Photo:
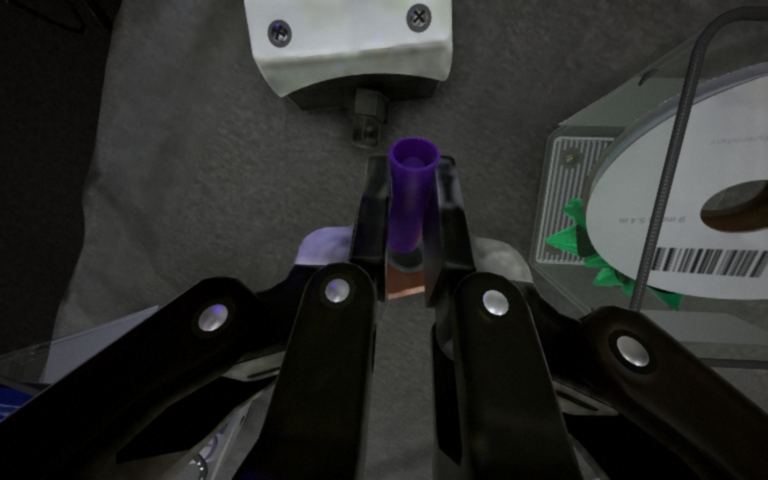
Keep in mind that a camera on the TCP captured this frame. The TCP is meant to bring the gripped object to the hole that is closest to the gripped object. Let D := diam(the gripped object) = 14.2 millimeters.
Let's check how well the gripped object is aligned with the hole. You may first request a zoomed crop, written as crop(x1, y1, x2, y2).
crop(330, 130, 490, 290)
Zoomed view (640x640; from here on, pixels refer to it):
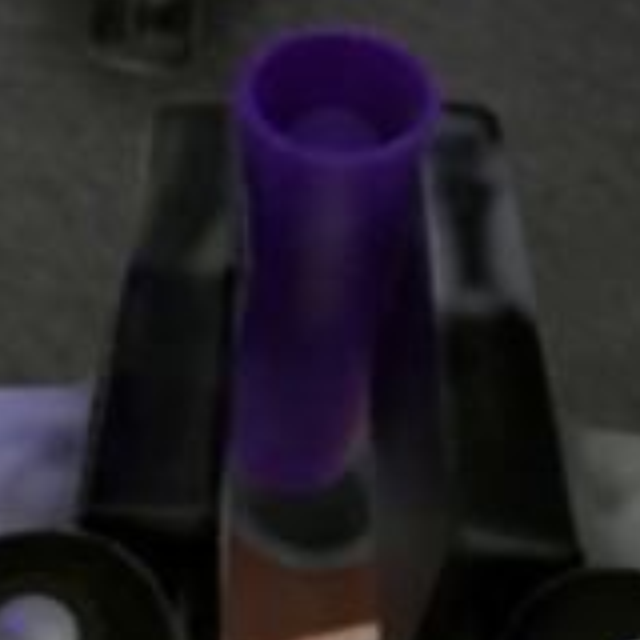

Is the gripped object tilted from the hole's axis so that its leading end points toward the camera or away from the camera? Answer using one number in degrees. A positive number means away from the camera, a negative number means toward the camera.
-11

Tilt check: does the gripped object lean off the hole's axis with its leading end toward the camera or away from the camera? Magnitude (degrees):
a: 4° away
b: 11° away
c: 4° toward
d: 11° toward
d

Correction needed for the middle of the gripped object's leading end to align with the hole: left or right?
Right

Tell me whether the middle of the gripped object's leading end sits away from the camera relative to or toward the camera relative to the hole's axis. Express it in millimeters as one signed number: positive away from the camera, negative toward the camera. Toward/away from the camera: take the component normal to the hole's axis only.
2.0

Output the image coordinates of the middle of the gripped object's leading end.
(291, 436)

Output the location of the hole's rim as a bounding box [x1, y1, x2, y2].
[234, 398, 393, 550]

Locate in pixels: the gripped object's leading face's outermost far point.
(305, 383)

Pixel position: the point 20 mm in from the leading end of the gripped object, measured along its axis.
(307, 320)

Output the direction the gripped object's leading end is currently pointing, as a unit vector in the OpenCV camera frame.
[0.00, 0.51, 0.86]

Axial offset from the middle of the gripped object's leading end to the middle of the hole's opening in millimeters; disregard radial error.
4.3 mm

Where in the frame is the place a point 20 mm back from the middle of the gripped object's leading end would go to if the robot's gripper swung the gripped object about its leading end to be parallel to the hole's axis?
(306, 358)

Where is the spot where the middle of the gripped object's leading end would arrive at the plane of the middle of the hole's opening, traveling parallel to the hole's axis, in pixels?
(289, 449)

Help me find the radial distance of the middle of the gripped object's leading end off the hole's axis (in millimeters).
3.8
